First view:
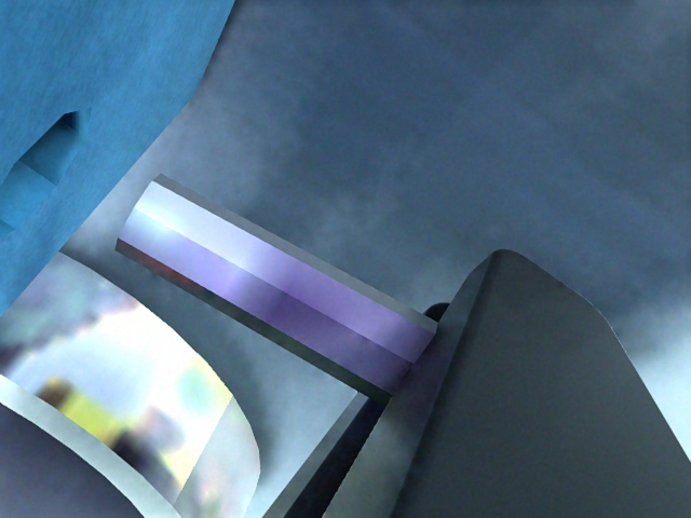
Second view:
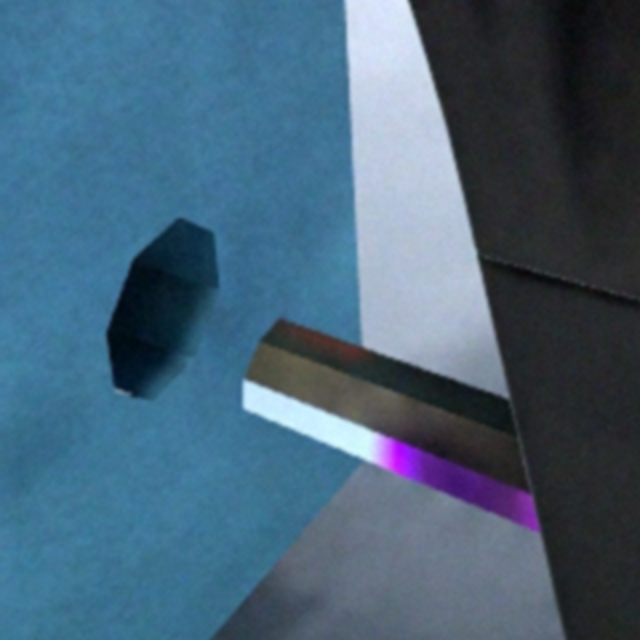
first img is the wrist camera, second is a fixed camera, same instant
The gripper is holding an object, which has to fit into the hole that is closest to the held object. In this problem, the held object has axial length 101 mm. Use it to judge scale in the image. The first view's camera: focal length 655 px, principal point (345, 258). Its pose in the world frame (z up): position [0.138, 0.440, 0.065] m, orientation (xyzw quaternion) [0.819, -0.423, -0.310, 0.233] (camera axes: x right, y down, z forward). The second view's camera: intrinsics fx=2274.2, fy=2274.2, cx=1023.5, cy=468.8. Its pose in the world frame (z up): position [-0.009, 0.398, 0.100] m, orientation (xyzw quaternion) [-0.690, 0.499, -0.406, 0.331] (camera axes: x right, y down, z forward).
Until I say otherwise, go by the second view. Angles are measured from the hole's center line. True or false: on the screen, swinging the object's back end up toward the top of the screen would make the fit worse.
False
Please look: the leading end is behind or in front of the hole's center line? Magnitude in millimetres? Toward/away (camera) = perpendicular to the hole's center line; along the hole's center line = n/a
1.5 mm behind
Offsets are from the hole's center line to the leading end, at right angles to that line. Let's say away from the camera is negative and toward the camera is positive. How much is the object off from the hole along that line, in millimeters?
-1.5 mm
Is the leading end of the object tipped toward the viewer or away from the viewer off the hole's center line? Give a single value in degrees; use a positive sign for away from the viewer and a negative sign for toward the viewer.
-5
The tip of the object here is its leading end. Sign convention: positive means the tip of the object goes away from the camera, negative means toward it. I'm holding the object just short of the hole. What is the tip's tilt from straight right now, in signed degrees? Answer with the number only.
-5
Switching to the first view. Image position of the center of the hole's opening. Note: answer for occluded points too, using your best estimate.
(38, 176)
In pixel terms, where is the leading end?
(137, 211)
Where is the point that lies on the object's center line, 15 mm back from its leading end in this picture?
(328, 317)
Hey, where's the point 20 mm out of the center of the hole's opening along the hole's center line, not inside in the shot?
(289, 347)
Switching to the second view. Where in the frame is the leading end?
(268, 365)
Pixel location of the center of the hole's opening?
(165, 310)
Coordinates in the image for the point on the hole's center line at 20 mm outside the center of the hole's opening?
(483, 421)
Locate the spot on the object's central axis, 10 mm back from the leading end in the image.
(429, 427)
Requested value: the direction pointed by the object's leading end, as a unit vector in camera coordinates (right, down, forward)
[-0.93, -0.36, 0.04]
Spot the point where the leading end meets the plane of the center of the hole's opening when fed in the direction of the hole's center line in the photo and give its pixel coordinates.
(171, 331)
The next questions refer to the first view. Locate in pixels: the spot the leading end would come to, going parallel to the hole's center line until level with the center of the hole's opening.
(56, 155)
